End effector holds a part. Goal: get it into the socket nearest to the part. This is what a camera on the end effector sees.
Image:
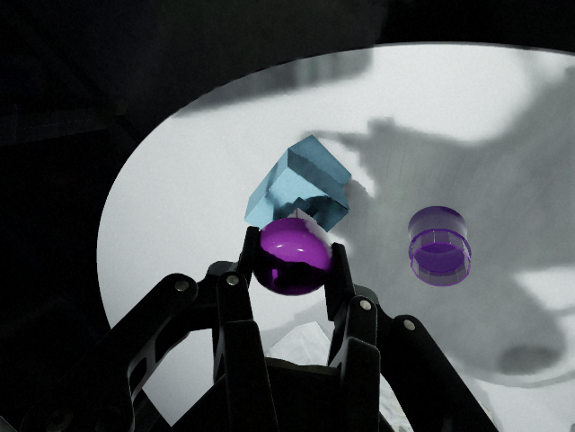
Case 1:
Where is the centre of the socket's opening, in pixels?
[295, 217]
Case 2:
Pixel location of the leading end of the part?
[292, 228]
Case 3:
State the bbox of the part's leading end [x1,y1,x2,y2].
[268, 206, 317, 247]
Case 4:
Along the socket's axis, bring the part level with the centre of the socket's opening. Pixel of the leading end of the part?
[292, 205]
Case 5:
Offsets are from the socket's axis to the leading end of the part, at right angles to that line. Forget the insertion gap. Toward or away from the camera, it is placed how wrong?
Too much toward the camera
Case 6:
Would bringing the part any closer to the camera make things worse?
Yes
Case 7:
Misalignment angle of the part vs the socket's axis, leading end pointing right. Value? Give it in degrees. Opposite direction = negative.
0.3
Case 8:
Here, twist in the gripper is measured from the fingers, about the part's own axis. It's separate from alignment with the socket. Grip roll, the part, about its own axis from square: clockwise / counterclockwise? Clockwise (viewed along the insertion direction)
Clockwise
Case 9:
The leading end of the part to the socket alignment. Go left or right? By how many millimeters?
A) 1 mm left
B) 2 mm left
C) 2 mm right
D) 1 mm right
C
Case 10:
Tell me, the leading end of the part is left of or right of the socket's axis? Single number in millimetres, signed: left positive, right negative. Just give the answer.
2
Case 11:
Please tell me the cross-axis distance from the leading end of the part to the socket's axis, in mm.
11 mm
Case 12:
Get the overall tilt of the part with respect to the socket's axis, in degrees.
0.5°
